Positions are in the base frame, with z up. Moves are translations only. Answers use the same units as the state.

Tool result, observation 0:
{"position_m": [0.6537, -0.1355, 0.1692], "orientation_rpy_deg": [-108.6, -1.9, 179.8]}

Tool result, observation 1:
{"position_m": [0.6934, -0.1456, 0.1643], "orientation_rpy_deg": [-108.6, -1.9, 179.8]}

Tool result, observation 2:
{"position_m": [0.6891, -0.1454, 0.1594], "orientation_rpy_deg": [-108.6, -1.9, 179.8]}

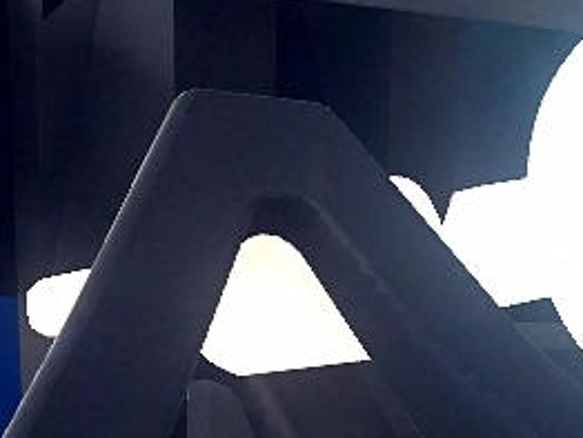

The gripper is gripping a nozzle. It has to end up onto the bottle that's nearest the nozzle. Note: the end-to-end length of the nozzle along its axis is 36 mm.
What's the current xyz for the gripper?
[0.6891, -0.1454, 0.1594]
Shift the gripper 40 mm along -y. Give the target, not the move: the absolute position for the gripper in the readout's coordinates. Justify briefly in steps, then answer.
Now at [0.6891, -0.1454, 0.1594]
Move by [0.0000, -0.0400, 0.0000]
x: 0.6891 + 0.0000 = 0.6891
y: -0.1454 - 0.0400 = -0.1854
z: 0.1594 + 0.0000 = 0.1594
Final answer: [0.6891, -0.1854, 0.1594]
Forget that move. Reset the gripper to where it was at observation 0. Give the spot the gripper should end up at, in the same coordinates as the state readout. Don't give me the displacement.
[0.6537, -0.1355, 0.1692]
